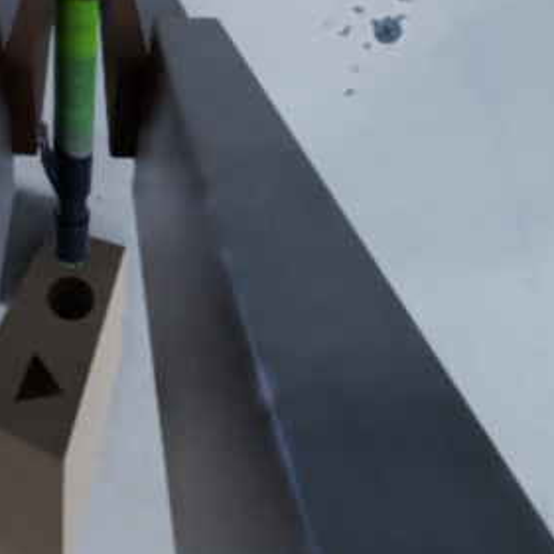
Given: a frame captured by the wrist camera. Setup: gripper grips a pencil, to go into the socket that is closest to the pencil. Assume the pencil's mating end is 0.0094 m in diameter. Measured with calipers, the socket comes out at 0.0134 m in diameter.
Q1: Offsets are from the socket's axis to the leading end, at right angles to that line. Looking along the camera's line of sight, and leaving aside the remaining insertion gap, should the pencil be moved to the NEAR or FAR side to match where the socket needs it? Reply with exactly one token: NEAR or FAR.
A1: FAR

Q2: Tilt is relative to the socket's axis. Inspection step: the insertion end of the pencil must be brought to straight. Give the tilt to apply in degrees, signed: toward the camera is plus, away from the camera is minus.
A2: 6°

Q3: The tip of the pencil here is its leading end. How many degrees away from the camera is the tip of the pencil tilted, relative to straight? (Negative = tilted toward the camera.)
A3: 6°

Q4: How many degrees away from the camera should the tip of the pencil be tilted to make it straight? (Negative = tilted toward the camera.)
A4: -6°
